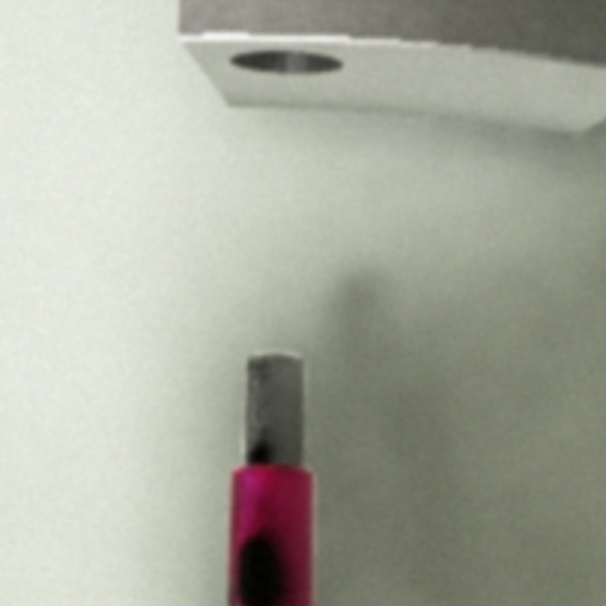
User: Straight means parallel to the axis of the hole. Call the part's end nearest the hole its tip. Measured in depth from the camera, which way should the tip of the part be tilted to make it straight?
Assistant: Toward the camera
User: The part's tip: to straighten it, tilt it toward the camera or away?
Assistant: Toward, by 18°.
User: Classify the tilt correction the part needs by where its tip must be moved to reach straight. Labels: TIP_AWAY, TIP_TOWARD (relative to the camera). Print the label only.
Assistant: TIP_TOWARD
